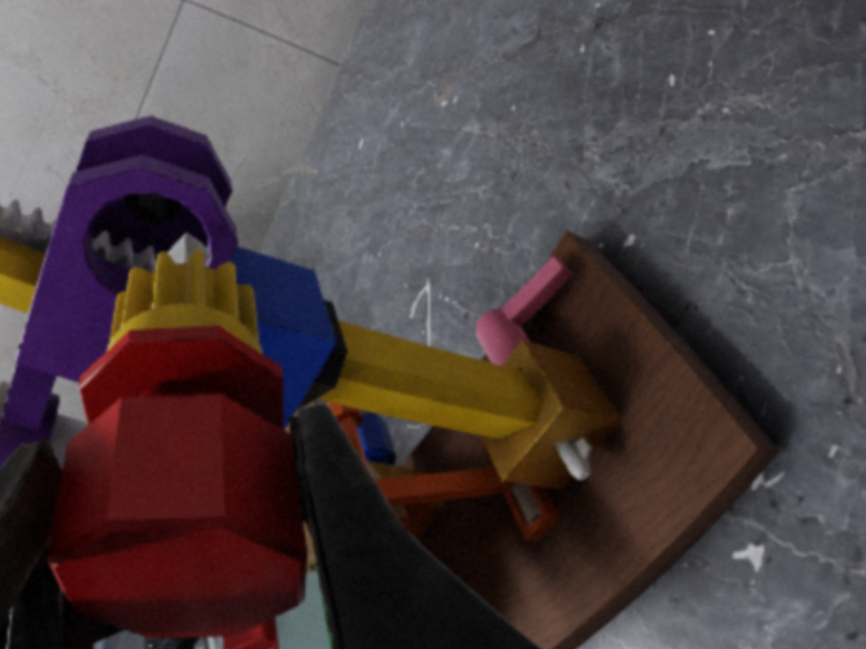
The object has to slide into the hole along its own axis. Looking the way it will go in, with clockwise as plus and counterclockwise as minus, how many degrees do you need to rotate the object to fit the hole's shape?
-19°

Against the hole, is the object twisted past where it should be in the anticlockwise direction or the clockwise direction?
clockwise

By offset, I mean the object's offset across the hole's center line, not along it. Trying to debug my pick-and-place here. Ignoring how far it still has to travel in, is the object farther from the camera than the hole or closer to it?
Closer

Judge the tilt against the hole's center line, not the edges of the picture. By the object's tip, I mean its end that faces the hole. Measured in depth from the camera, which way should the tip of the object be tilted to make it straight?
Away from the camera

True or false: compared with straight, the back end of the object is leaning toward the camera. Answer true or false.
false

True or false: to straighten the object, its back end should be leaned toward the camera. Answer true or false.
true

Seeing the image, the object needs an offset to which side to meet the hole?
The left

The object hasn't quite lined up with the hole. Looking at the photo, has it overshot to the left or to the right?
It has overshot to the right.

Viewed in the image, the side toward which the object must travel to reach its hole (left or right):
Left
